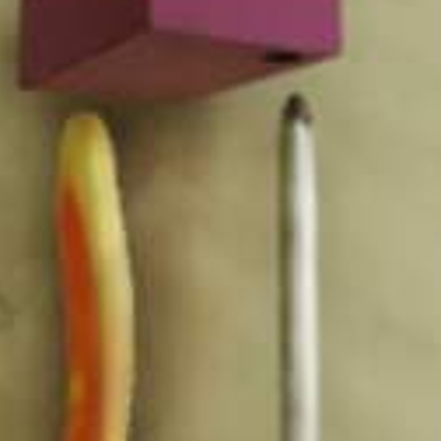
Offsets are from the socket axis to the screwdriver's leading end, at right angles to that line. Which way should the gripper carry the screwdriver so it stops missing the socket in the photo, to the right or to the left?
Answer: It should carry it to the left.
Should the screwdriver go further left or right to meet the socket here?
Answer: left
